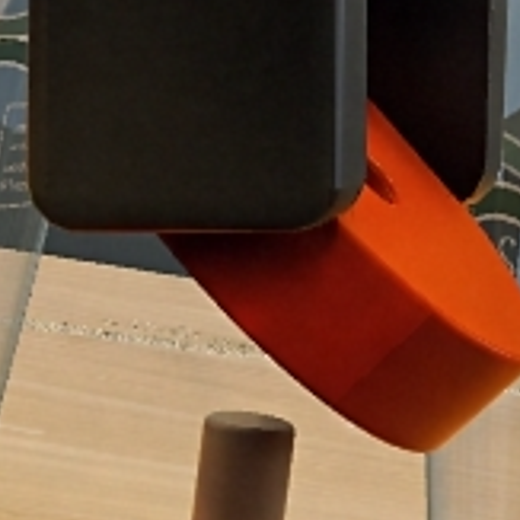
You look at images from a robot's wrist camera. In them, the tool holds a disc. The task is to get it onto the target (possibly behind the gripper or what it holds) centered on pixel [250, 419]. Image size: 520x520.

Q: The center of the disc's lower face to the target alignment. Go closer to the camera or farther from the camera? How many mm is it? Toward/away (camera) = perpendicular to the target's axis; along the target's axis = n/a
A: farther, 7.8 mm
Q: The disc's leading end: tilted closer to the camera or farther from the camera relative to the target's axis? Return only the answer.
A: farther
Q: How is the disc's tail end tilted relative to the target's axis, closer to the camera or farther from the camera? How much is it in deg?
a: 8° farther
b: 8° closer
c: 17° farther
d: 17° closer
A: b
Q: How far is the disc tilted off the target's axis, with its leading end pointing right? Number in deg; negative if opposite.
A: -39
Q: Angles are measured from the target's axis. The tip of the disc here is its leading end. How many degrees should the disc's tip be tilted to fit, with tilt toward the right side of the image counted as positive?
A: 39°
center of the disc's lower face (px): (260, 260)
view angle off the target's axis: 79°
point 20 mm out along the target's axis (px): (283, 151)
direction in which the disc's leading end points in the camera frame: [-0.69, 0.65, 0.31]
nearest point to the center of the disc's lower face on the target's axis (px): (272, 245)
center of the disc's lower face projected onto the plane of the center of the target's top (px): (238, 439)
